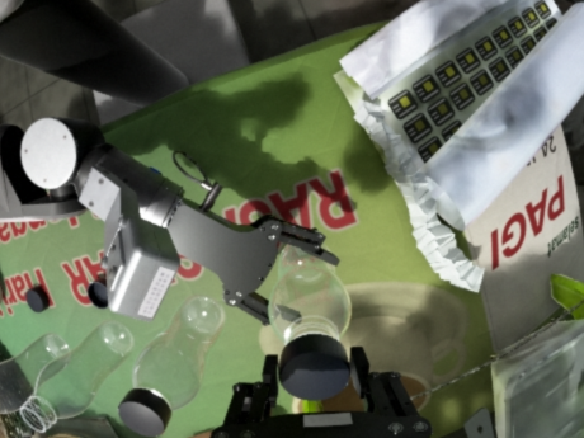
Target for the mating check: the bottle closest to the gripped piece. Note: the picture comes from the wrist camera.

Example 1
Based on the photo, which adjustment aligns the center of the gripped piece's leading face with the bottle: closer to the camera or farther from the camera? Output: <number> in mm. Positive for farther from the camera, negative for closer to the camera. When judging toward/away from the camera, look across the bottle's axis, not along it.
0.2
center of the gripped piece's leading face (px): [313, 359]
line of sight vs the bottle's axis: 33°
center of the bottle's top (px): [313, 354]
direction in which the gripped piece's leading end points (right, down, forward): [-0.01, -0.06, 1.00]

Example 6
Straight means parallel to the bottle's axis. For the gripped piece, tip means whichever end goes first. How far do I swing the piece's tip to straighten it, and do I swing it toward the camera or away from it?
5°, away from the camera

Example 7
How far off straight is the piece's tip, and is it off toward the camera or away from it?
5°, toward the camera
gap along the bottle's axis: 6.6 mm
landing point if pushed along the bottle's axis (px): [313, 354]
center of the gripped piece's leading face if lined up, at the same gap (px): [314, 360]
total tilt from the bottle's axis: 5°
